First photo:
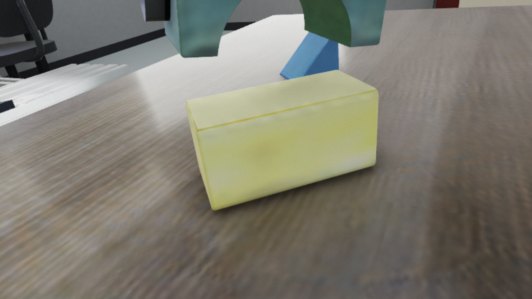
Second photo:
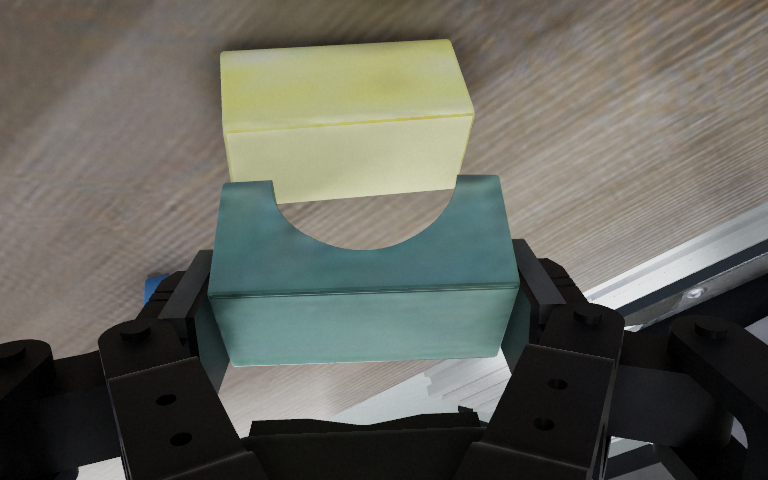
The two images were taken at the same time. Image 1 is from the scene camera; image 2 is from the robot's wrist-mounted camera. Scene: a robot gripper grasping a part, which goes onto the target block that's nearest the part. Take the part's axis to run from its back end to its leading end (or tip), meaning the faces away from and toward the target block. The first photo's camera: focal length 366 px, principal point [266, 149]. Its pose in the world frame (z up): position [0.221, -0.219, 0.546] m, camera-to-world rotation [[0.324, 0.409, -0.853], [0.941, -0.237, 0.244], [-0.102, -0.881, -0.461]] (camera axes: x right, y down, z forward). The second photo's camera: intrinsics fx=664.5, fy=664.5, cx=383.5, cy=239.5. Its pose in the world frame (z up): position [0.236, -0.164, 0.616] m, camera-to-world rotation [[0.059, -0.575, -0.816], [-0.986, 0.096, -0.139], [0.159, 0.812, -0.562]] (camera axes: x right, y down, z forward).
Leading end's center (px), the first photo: [271, 40]
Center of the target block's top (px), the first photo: [277, 94]
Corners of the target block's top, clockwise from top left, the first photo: [181, 99], [337, 68], [381, 87], [194, 130]
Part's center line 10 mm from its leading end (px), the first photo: [272, 6]
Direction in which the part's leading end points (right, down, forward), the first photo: [-0.03, 0.88, 0.47]
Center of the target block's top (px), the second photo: [350, 164]
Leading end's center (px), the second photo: [361, 220]
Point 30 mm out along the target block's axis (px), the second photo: [368, 264]
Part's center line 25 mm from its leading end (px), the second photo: [363, 311]
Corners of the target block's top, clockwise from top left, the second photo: [219, 132], [477, 113], [458, 191], [235, 211]
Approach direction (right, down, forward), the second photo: [-0.16, -0.81, 0.56]
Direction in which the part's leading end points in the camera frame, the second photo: [-0.04, -0.79, 0.61]
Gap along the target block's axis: 18 mm
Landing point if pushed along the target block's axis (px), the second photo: [351, 164]
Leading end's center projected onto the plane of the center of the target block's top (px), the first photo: [276, 94]
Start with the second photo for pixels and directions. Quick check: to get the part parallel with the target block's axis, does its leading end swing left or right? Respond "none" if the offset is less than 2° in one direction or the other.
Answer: Left
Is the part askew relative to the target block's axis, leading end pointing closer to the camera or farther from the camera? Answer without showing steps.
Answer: Farther
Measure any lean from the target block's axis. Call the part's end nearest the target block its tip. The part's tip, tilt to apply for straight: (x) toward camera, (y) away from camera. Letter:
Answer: x
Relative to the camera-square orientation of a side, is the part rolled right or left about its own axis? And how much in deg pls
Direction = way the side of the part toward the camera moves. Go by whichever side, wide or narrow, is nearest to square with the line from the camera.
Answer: Left, 0.4°
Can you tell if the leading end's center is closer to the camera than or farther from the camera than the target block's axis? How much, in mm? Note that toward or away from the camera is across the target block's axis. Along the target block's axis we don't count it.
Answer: 0 mm
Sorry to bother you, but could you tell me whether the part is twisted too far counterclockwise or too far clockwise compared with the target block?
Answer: Counterclockwise
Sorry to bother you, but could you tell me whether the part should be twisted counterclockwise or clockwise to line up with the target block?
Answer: Clockwise
